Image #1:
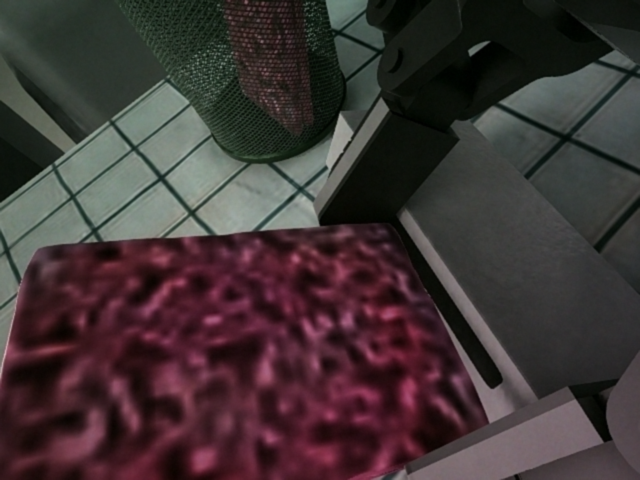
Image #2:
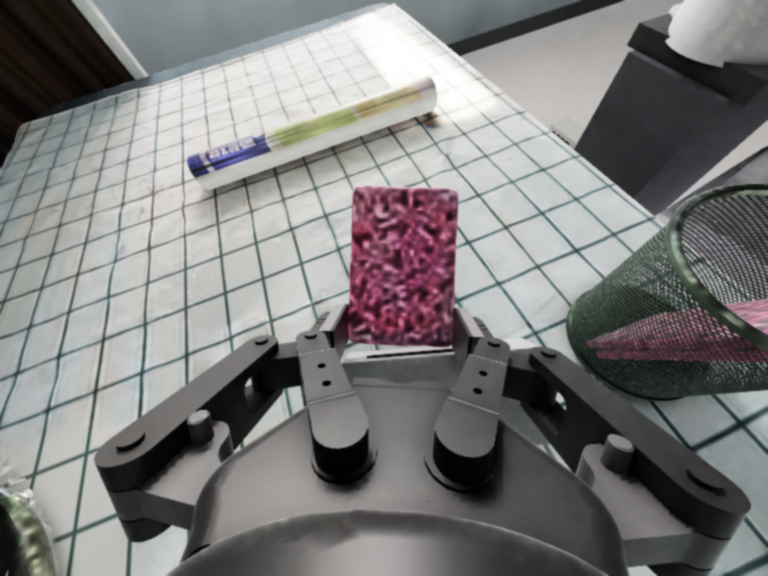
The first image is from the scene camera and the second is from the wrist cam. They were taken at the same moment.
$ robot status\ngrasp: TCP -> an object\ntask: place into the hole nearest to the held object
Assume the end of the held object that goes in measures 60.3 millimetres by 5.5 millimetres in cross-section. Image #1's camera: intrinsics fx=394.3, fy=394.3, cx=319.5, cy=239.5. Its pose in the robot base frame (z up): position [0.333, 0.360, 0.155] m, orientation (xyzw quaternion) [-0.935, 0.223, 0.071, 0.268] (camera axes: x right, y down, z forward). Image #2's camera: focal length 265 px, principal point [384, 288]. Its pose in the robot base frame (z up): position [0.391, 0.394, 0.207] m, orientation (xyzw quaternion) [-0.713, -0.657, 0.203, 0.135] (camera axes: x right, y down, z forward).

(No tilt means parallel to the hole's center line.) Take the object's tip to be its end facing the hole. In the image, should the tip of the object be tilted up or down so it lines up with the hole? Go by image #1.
up
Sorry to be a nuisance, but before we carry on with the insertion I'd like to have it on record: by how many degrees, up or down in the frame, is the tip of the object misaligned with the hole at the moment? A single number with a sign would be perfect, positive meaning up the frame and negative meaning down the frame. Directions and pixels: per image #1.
-6°
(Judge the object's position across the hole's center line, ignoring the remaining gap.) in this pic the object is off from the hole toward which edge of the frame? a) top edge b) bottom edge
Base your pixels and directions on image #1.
b
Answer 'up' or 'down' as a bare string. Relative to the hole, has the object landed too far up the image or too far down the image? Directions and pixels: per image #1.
down
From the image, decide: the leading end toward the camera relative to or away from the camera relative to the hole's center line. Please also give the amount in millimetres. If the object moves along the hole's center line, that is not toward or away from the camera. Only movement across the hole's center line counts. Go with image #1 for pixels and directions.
5.7 mm toward
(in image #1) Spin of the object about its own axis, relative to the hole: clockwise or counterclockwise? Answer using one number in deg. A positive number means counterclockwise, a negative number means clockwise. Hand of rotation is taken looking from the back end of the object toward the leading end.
1
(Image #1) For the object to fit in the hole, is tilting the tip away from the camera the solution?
Yes
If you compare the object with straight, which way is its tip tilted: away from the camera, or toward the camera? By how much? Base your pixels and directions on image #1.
Toward the camera, 4 degrees
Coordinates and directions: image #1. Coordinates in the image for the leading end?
[434, 311]
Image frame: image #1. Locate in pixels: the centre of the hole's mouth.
[428, 278]
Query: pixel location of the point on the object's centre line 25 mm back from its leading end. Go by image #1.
[341, 327]
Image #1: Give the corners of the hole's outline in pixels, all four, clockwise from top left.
[380, 191], [506, 380], [490, 391], [373, 206]
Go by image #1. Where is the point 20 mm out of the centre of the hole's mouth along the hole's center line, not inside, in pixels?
[365, 295]
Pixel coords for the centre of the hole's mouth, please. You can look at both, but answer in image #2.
[418, 352]
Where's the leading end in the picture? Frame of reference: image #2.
[399, 345]
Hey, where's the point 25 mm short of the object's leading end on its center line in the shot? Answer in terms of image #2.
[401, 302]
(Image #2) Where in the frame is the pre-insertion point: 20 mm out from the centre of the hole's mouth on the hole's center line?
[415, 318]
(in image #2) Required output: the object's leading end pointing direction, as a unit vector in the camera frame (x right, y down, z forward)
[-0.03, 1.00, 0.00]
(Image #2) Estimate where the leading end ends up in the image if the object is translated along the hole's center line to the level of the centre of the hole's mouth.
[400, 355]
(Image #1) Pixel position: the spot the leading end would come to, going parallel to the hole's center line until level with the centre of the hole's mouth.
[452, 306]
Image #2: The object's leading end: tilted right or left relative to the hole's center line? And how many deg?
7° left
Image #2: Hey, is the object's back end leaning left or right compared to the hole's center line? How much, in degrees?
7° right
